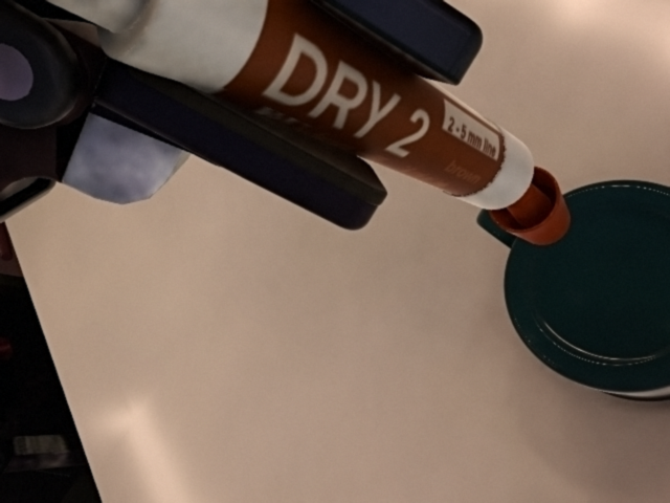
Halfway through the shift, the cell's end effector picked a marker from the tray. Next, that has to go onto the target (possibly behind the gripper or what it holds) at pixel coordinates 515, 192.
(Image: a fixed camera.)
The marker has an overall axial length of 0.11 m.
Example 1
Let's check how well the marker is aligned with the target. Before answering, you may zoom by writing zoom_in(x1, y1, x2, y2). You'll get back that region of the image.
zoom_in(420, 110, 570, 260)
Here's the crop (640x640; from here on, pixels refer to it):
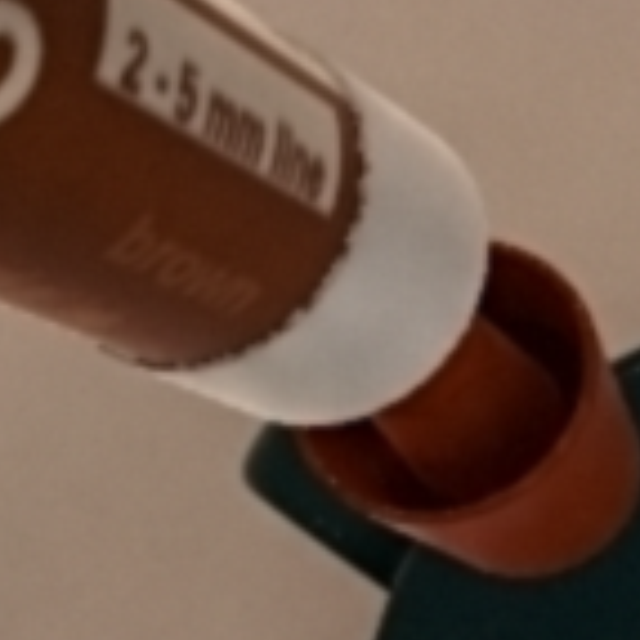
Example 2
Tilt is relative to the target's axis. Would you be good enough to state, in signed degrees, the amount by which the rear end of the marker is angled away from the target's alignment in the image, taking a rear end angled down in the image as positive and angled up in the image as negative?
+5°
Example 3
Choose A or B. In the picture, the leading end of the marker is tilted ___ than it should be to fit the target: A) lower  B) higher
B
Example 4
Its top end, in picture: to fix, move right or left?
right
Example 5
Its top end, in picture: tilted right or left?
left
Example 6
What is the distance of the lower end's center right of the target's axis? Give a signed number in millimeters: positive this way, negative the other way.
0
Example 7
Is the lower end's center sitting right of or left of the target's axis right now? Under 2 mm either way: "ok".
ok
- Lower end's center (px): (334, 273)
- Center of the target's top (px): (410, 350)
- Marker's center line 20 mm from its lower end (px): (165, 178)
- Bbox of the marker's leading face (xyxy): [187, 117, 496, 429]
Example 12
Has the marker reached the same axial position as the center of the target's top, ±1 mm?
No
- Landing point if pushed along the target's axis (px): (407, 349)
